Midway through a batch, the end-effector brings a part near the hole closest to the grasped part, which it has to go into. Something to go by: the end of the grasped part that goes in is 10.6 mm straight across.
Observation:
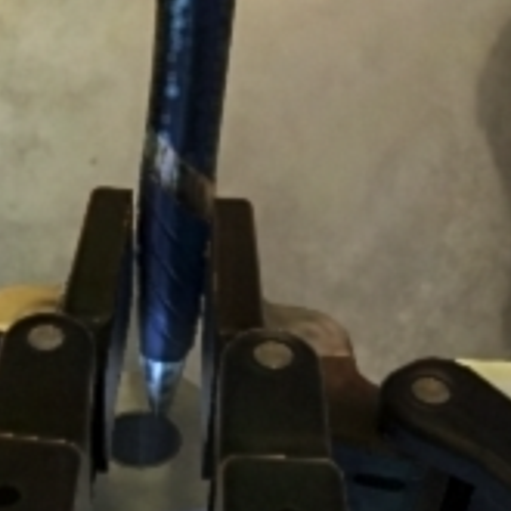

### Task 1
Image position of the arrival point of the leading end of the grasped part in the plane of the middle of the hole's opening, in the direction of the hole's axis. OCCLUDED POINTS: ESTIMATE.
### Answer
(159, 419)
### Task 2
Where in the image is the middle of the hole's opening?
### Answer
(138, 438)
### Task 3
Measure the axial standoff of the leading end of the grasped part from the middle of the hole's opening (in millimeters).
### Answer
1.6 mm
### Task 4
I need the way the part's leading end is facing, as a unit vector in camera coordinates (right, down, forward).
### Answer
[-0.10, 0.94, 0.32]
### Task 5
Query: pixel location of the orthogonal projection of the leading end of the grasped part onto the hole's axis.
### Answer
(139, 432)
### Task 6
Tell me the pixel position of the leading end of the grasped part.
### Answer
(159, 412)
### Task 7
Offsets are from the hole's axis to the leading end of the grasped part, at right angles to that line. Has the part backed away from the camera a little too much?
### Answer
Yes
